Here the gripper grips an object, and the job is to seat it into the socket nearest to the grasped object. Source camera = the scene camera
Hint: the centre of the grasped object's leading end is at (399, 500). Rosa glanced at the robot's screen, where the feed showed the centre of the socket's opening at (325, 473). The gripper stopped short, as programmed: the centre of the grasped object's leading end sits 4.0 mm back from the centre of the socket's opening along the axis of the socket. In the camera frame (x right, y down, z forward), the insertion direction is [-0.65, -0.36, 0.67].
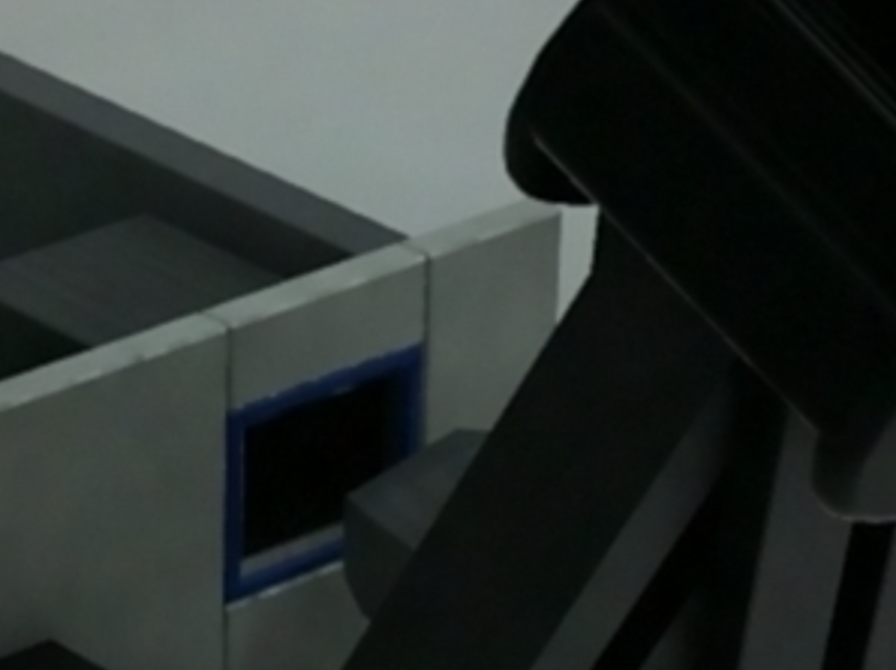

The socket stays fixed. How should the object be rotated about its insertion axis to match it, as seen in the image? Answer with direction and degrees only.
clockwise 12 degrees
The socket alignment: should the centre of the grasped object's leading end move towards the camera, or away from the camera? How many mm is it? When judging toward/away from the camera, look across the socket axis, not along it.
towards, 3 mm
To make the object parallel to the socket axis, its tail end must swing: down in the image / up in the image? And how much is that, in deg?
up, 8°
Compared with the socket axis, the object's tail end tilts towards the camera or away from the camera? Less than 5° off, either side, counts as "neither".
away
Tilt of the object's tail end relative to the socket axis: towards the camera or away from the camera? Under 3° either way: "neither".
away
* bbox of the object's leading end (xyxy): [335, 415, 462, 585]
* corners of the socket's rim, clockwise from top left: (248, 429), (404, 371), (400, 516), (246, 576)
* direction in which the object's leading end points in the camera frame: [-0.65, -0.51, 0.57]
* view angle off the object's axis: 57°
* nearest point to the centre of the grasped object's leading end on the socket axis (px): (367, 495)
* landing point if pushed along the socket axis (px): (357, 479)
